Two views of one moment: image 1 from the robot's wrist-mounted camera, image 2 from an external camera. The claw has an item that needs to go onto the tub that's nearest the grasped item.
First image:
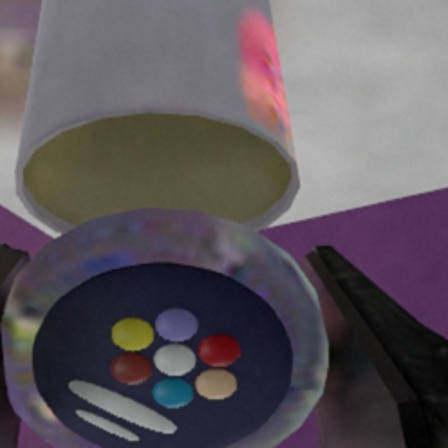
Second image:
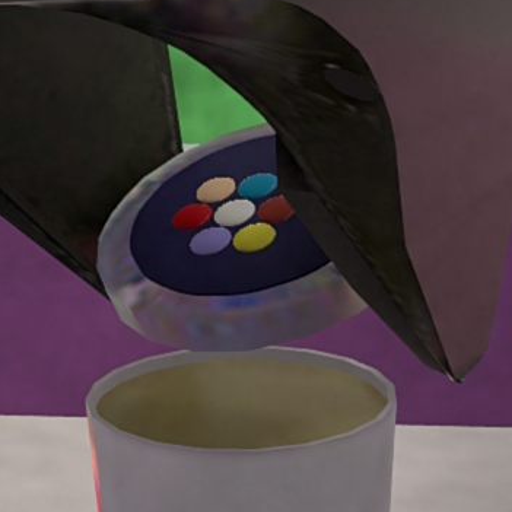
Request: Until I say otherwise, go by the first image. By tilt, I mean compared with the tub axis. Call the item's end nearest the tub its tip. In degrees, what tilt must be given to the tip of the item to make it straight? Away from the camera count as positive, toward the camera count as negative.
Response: -26°

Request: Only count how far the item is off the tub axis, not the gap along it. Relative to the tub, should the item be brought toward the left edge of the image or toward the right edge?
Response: It should be brought toward the left edge.

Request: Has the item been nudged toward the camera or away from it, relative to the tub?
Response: Away from it

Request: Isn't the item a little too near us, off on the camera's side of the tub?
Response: No
